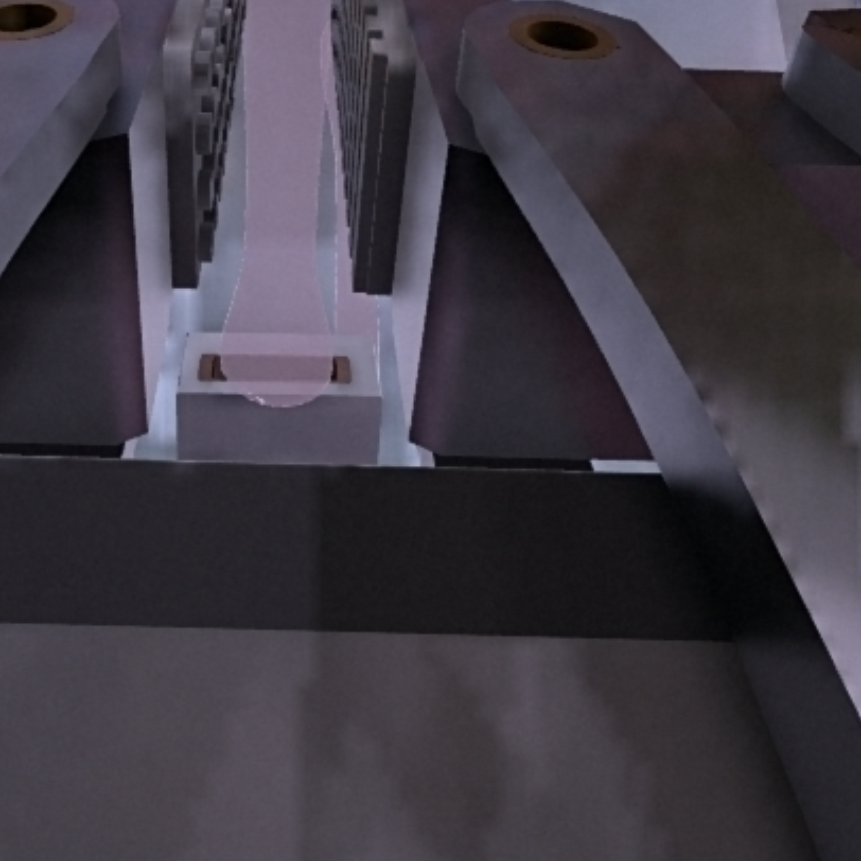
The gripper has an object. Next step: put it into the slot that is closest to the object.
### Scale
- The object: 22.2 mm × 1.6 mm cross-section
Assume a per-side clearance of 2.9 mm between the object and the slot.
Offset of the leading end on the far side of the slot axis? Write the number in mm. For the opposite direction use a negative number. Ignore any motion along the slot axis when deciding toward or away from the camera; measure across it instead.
-12.4
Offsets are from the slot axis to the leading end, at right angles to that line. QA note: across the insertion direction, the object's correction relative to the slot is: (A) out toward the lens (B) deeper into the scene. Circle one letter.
B
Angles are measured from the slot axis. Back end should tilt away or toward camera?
away
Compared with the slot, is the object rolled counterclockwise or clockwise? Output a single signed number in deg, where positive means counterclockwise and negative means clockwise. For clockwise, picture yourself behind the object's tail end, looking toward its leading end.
-6
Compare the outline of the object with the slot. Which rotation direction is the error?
Clockwise
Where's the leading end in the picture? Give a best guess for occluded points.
(274, 403)
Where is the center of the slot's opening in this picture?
(274, 368)
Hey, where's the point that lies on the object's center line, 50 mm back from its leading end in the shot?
(280, 244)
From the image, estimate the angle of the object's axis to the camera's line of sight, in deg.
30°
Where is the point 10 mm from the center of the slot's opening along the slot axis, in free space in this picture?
(275, 330)
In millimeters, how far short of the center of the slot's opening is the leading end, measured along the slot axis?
1.4 mm
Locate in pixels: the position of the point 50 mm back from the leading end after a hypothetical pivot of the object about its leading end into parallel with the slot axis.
(280, 189)
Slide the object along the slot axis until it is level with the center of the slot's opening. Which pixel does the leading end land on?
(274, 409)
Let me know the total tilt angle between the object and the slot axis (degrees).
18°
